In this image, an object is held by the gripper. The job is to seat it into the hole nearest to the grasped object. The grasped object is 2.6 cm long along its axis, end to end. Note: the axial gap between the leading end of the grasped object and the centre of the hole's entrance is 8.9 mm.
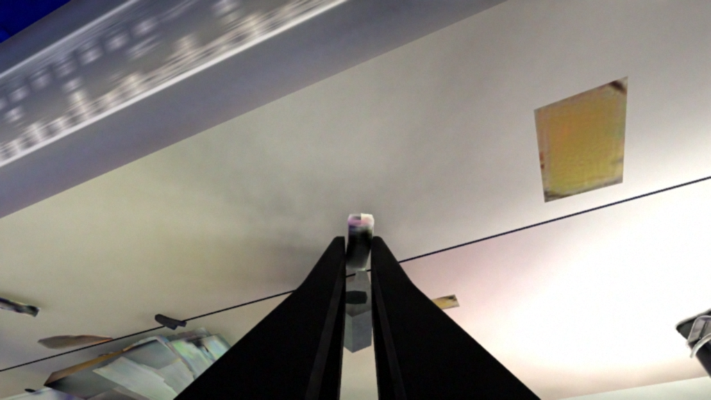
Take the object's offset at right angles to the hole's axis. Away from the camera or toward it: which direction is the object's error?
Away from the camera.
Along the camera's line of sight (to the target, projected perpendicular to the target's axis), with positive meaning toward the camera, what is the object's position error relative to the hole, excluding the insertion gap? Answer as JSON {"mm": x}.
{"mm": -7.0}
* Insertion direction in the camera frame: [0.00, 0.75, 0.66]
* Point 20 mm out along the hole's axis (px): [354, 260]
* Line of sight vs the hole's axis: 33°
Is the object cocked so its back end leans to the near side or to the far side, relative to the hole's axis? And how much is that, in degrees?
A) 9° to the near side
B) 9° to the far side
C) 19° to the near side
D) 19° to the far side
A
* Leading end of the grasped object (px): [355, 264]
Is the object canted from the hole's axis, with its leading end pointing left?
Yes
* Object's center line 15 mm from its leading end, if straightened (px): [355, 234]
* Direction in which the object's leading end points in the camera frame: [-0.06, 0.63, 0.77]
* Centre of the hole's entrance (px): [355, 297]
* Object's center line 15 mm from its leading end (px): [358, 240]
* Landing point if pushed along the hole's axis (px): [355, 280]
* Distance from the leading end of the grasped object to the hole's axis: 7.0 mm
